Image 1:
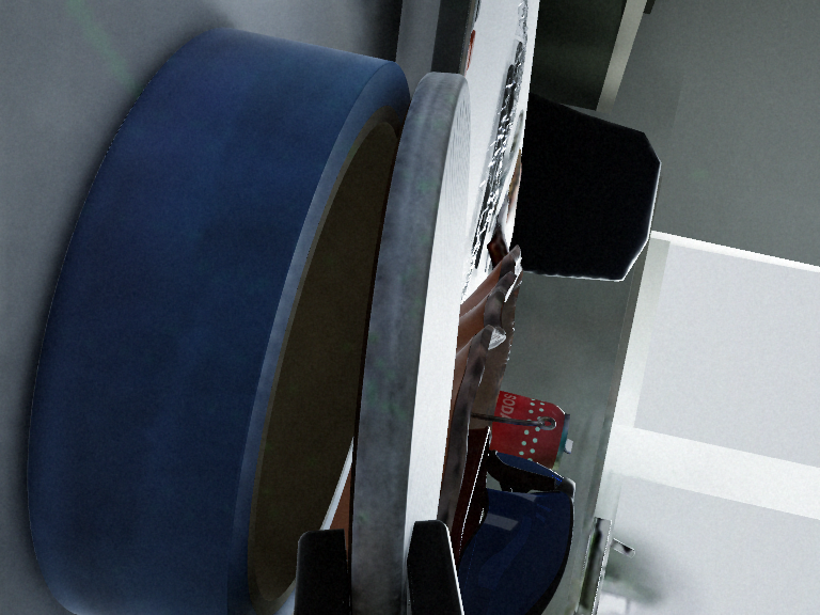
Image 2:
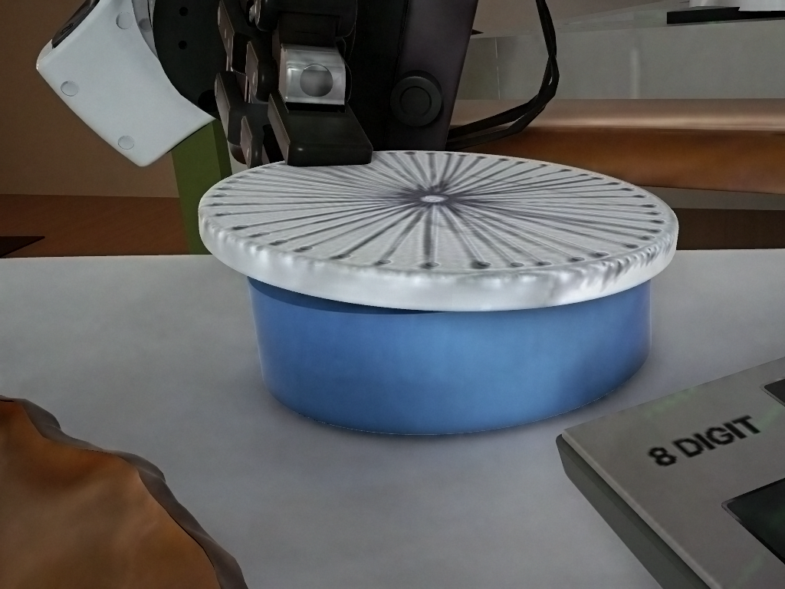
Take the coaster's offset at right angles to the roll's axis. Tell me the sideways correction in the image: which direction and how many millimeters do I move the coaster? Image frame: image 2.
Right, 2 mm

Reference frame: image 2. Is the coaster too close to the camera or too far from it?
Too close

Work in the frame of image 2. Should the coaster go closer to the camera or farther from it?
Farther

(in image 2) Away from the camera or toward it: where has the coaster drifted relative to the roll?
Toward it

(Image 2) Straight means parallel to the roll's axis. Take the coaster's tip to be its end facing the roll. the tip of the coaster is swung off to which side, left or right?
left

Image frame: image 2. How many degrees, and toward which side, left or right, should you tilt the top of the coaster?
7 degrees, left

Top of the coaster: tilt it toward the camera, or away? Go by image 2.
Away
